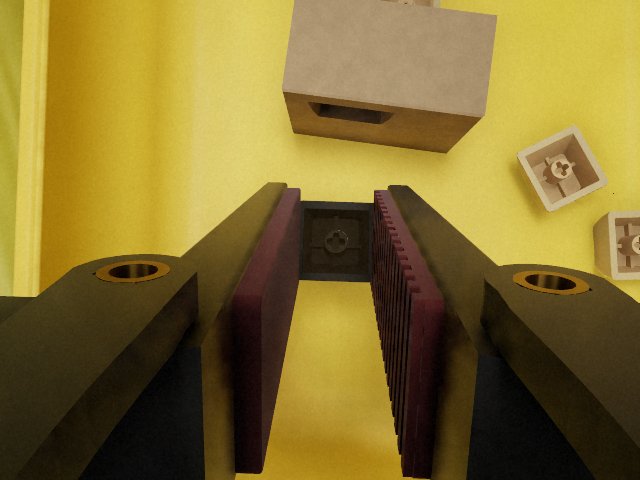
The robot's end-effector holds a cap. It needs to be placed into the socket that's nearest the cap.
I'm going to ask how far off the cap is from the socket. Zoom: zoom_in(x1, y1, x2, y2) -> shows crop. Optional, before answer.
zoom_in(230, 50, 480, 300)
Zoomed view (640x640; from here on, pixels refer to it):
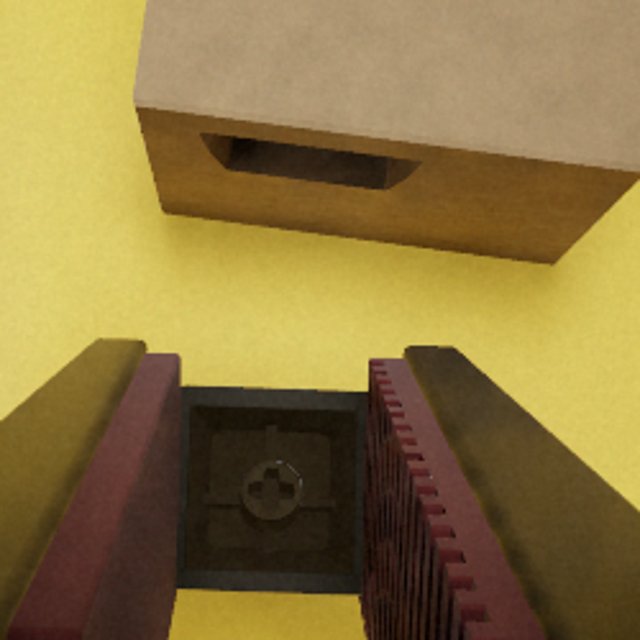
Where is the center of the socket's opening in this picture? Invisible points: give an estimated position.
(308, 164)
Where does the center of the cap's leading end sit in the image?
(273, 401)
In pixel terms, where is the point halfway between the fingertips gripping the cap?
(270, 482)
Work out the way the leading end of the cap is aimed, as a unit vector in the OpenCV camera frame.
[0.03, -0.97, 0.24]
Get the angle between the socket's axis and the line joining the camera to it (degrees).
75
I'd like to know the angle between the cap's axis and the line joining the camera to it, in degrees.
73
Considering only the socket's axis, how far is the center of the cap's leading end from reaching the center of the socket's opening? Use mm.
22 mm
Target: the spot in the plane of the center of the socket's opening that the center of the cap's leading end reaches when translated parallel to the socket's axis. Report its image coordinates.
(305, 164)
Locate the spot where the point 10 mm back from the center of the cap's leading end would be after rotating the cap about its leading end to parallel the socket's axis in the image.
(258, 510)
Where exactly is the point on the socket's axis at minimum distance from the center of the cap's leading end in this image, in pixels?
(275, 401)
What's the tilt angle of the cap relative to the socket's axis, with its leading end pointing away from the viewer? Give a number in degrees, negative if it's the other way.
11
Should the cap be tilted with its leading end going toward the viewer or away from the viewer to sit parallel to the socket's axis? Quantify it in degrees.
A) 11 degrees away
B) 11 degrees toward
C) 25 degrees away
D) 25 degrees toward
B
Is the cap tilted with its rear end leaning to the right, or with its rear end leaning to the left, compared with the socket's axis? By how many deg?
6 degrees right
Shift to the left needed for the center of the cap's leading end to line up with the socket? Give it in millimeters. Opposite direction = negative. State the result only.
0
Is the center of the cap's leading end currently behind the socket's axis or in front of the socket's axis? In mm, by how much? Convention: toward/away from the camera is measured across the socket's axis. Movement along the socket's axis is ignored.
0 mm
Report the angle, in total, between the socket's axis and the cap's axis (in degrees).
12
